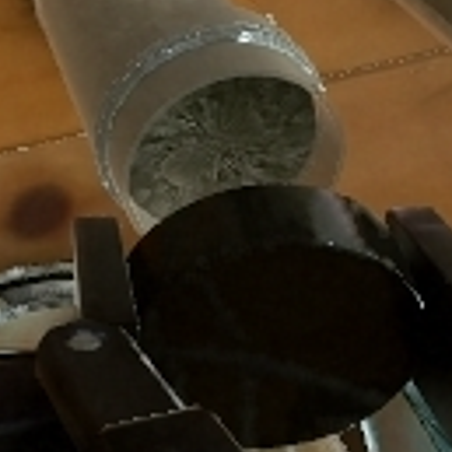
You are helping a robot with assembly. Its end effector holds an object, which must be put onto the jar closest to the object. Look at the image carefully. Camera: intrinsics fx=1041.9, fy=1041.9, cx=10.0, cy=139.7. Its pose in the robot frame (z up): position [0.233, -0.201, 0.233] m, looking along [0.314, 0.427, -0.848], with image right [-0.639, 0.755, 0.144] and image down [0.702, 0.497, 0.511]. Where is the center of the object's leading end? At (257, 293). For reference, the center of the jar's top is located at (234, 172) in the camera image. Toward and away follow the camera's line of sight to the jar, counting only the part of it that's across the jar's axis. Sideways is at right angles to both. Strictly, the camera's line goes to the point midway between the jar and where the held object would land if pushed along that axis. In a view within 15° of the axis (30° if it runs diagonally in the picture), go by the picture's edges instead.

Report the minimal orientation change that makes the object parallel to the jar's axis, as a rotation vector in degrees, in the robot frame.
[-3, -10, 0]
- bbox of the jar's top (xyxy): [122, 69, 346, 264]

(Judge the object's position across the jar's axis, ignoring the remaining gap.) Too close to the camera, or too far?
Too far.

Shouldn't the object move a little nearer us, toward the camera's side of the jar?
Yes

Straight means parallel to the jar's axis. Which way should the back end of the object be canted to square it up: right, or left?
It should be canted right.

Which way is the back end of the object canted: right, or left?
It's canted left.

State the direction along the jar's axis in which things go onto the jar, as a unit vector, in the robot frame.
[0.00, 0.00, -1.00]
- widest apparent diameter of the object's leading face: 292 px
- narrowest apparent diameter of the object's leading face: 203 px
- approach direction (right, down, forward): [-0.14, -0.51, 0.85]
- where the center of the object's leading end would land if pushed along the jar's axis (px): (206, 199)
